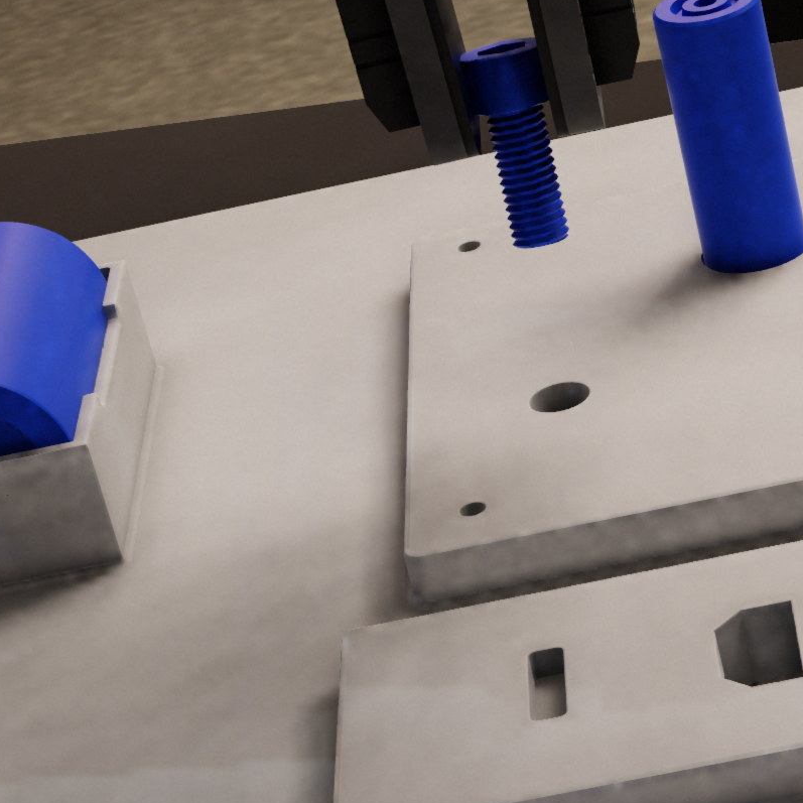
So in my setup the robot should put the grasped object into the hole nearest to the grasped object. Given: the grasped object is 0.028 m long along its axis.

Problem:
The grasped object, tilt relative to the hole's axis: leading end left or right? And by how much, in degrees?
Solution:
1° left
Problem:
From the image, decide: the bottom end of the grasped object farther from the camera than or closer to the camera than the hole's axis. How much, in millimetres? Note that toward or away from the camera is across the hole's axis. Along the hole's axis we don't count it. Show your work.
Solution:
Leading end at (541, 240), hole at (559, 396)
Gap along the axis ≈ 25.9 mm
Pushed straight in, it lands at (579, 400)
Its miss has a component of 8.1 px closer to the camera
Scale that way ≈ 3.02 px/mm
Offset = 8.1 / 3.02 = 2.7 mm
Answer: 2.7 mm closer
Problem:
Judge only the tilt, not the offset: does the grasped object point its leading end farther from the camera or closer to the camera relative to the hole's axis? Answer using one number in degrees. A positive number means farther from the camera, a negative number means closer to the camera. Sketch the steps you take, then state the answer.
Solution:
If it were straight, the grasped object would be seen about 67° from end-on
It's seen about 77° from end-on
Its top leans 77 - 67 = 10° farther from the camera, so its leading end points closer to the camera
Answer: -10
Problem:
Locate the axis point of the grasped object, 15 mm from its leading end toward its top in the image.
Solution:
(520, 138)
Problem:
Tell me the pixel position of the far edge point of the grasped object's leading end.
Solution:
(540, 234)
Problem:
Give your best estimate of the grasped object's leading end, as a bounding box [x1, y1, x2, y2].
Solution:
[513, 232, 570, 249]
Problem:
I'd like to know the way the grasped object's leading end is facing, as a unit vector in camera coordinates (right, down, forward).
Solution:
[0.21, 0.94, 0.27]
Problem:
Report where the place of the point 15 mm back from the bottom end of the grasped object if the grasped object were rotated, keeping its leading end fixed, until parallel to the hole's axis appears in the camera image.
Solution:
(519, 144)
